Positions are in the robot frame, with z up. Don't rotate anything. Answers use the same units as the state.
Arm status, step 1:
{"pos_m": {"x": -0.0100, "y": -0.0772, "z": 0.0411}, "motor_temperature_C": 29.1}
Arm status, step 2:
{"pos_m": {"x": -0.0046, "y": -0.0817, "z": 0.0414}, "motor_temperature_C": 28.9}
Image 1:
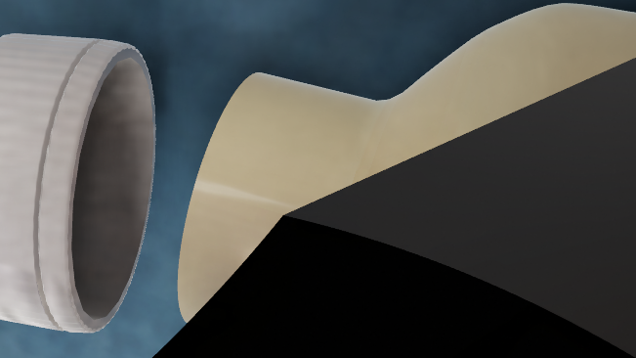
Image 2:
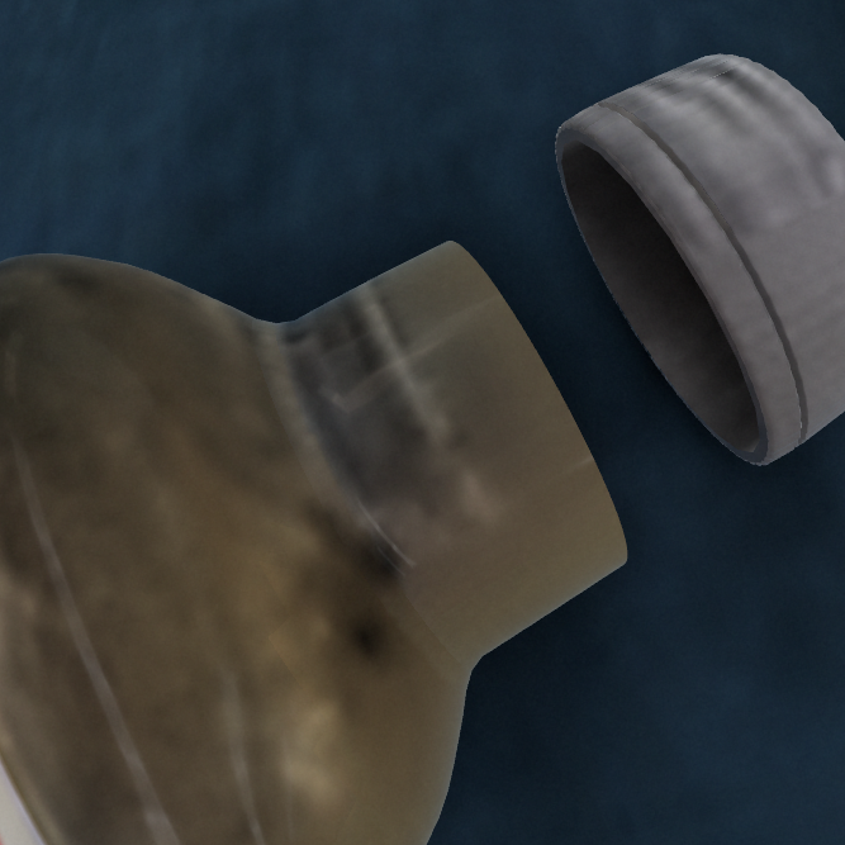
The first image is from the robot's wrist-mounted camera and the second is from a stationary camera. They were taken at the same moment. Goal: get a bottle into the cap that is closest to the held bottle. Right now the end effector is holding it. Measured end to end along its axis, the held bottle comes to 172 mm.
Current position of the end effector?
{"x": -0.0046, "y": -0.0817, "z": 0.0414}
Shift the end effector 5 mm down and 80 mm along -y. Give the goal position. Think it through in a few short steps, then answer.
Now at {"x": -0.0046, "y": -0.0817, "z": 0.0414}
Move by {"x": 0.0000, "y": -0.0800, "z": -0.0050}
x: -0.0046 + 0.0000 = -0.0046
y: -0.0817 - 0.0800 = -0.1617
z: 0.0414 - 0.0050 = 0.0364
So: {"x": -0.0046, "y": -0.1617, "z": 0.0364}
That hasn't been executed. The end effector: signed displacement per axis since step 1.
{"x": 0.0054, "y": -0.0045, "z": 0.0003}
